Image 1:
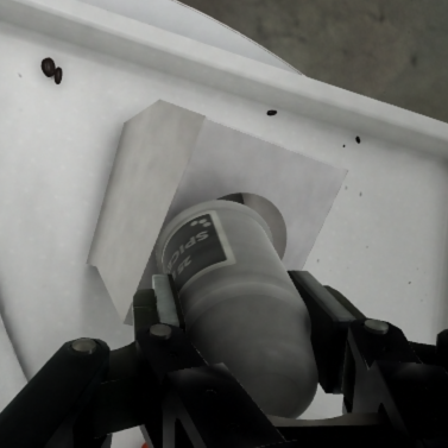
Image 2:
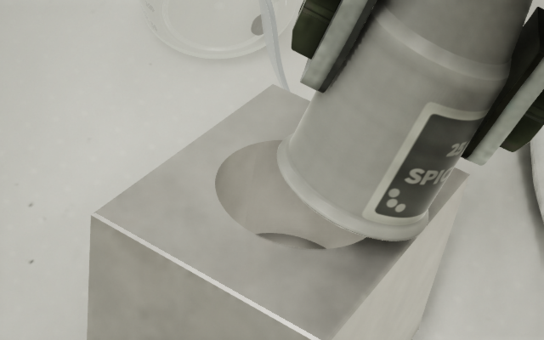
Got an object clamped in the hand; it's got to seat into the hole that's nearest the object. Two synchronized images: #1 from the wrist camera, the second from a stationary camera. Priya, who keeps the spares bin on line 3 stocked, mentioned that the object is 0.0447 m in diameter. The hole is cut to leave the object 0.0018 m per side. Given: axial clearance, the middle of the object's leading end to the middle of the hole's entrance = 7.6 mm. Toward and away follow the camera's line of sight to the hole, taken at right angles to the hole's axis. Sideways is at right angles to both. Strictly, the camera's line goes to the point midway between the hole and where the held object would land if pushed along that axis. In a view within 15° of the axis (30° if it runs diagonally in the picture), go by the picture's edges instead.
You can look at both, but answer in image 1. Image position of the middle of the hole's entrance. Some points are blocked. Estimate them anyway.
(234, 248)
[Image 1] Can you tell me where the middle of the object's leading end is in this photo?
(213, 250)
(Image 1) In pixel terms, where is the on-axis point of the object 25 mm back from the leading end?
(226, 288)
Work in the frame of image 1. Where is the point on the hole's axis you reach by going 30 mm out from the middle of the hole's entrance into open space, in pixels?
(273, 283)
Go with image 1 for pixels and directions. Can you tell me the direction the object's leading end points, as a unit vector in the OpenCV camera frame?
[-0.02, -0.40, 0.91]
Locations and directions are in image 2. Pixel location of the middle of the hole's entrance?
(301, 190)
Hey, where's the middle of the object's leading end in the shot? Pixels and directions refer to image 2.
(350, 189)
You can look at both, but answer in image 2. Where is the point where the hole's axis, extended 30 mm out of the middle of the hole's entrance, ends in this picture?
(319, 100)
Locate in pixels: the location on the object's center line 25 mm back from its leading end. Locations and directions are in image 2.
(392, 114)
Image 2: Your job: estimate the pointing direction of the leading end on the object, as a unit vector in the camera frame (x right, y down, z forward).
[-0.39, 0.77, 0.50]
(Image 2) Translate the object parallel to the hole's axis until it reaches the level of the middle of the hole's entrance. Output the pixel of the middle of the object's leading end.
(344, 210)
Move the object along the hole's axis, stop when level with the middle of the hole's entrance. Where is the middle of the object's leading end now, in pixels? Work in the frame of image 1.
(205, 242)
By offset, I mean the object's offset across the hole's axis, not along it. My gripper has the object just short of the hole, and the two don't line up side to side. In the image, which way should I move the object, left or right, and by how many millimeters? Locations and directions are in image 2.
Left, 13 mm
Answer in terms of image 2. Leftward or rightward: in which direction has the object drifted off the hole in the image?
Rightward
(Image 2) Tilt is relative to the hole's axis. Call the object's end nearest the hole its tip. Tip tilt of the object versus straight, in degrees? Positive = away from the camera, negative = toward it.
-6°
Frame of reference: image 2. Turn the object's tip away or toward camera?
away
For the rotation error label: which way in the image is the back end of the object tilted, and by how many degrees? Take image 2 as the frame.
Right, 14°
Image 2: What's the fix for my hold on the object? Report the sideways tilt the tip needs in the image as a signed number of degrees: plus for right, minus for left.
14°
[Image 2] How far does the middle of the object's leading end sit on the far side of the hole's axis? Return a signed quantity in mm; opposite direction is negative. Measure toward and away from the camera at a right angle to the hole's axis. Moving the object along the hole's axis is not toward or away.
-5
